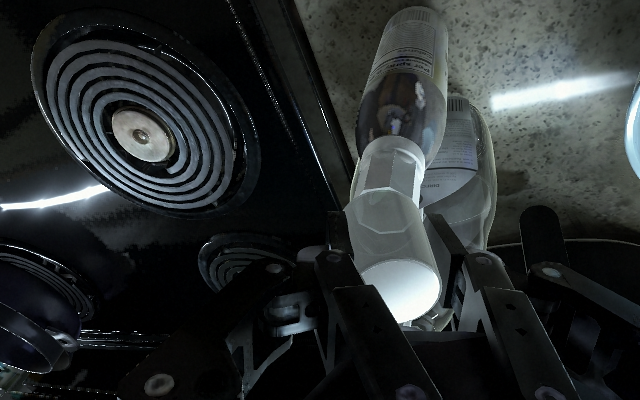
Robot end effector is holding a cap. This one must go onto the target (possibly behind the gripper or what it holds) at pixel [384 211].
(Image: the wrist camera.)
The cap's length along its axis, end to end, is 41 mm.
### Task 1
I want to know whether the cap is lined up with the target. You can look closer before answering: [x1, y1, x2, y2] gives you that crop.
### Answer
[280, 130, 500, 350]
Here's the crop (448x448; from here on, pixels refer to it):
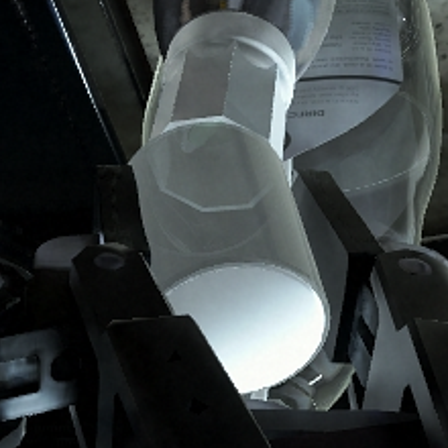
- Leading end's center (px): (202, 192)
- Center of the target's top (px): (212, 166)
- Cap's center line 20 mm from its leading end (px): (216, 254)
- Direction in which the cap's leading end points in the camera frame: [-0.02, -0.55, 0.84]
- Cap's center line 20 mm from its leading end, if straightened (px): (189, 264)
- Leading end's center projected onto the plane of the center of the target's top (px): (207, 161)
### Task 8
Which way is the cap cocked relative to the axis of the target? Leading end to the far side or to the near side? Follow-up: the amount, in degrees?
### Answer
10° to the far side
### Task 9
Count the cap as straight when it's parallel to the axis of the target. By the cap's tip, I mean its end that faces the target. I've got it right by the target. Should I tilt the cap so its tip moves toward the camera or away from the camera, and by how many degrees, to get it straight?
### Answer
Tip toward the camera, 10°
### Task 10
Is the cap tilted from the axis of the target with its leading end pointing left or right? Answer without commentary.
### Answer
Left
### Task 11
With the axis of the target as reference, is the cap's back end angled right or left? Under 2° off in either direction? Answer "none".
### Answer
Right
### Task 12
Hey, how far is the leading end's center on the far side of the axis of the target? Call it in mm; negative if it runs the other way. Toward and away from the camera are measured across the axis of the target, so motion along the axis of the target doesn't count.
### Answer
-1
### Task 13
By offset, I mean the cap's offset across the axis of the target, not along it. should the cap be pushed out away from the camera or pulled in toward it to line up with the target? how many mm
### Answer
pushed out away from the camera, 1 mm
